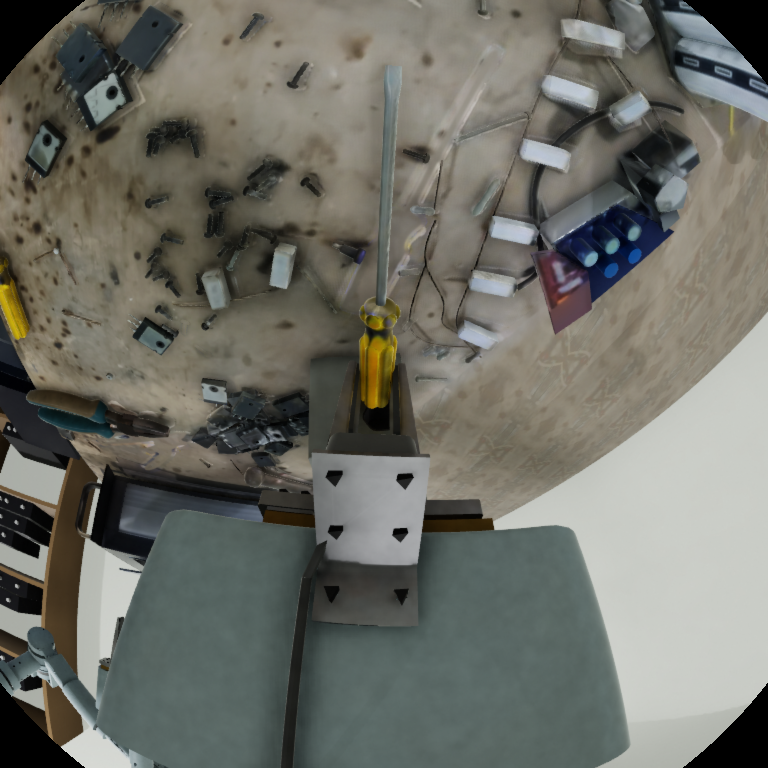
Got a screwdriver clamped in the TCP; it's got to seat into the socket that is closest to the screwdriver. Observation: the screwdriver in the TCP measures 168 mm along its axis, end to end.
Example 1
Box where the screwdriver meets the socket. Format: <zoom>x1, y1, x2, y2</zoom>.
<zoom>280, 310, 470, 500</zoom>
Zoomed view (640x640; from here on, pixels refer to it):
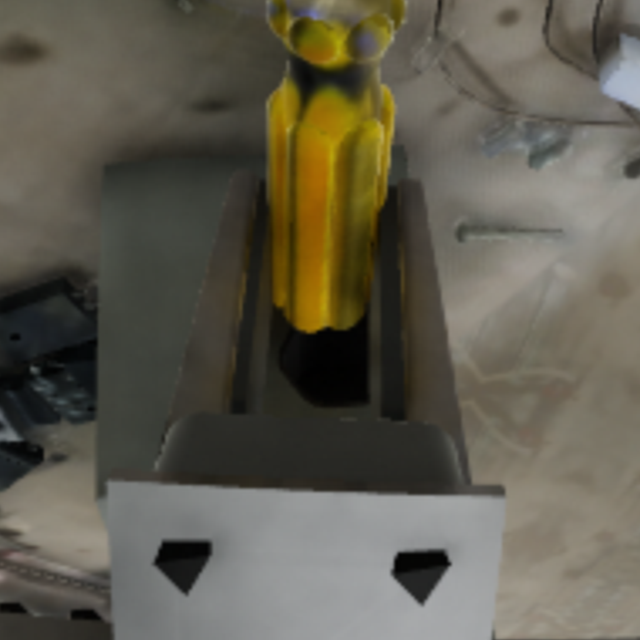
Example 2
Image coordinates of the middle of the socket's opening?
(340, 356)
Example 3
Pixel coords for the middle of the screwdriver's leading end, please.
(321, 299)
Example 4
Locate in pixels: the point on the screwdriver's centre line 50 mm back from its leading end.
(332, 89)
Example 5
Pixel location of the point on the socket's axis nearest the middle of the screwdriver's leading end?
(341, 327)
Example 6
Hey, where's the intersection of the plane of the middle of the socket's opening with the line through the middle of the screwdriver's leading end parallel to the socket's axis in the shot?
(320, 329)
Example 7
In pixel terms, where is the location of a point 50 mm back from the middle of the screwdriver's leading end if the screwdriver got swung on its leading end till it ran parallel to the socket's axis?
(326, 93)
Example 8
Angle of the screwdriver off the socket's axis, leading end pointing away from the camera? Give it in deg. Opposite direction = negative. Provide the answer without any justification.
-1
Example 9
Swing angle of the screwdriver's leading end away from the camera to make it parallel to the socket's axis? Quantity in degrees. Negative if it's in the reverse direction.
1
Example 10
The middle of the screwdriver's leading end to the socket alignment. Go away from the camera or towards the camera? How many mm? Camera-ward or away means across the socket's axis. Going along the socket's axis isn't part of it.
towards, 5.8 mm
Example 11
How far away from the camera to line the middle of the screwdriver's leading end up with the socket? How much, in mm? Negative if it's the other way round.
-5.8
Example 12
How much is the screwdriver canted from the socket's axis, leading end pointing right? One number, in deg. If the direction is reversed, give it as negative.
-1
